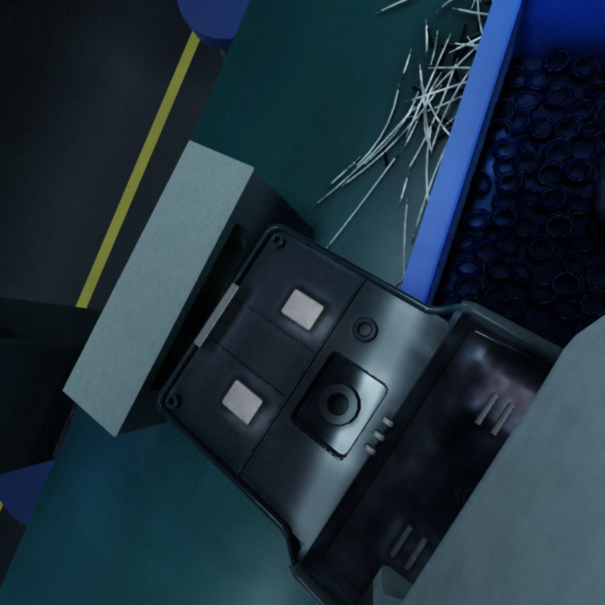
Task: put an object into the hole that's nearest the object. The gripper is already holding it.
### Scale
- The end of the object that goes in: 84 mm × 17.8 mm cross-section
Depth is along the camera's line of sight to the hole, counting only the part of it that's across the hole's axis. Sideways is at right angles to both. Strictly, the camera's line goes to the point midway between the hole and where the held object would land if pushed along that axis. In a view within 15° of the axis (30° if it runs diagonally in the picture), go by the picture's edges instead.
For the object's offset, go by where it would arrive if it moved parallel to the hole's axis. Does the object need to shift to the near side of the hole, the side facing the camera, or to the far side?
far
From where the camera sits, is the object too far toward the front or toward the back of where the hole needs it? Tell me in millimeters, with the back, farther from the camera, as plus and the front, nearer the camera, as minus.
-19.6 mm
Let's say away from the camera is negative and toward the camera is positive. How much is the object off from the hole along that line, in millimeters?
+19.6 mm
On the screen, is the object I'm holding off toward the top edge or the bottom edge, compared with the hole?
top
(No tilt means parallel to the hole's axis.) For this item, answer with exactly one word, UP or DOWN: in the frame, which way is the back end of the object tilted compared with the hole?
DOWN
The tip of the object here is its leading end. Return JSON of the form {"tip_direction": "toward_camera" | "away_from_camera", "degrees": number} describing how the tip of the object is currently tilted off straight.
{"tip_direction": "away_from_camera", "degrees": 2}
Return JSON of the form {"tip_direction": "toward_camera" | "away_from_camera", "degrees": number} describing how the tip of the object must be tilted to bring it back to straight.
{"tip_direction": "toward_camera", "degrees": 2}
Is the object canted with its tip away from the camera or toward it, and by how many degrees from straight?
Tip away from the camera, 2°
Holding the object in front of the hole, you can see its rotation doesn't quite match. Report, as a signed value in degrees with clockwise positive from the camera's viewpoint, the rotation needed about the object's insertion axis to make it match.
-4 degrees
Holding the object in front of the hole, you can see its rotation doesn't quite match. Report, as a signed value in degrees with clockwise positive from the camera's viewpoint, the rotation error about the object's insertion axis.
+4 degrees
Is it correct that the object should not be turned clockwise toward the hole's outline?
Yes
